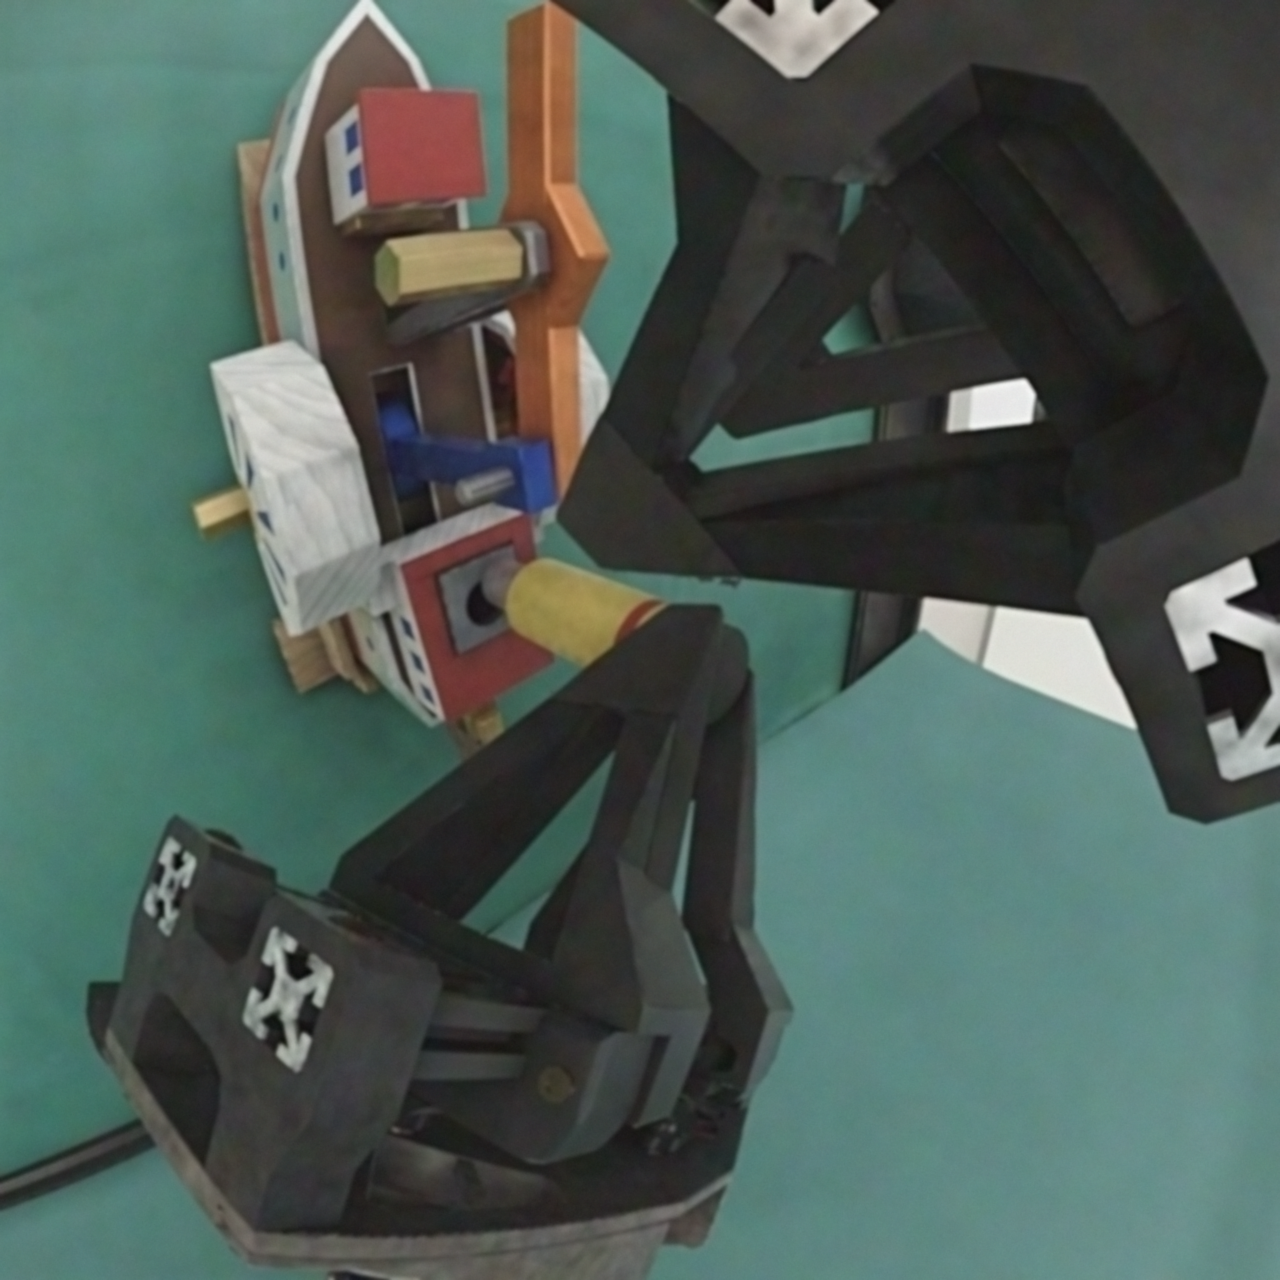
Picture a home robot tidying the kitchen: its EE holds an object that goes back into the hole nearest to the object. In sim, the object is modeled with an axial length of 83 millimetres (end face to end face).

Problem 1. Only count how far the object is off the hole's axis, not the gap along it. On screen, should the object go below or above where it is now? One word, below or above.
below
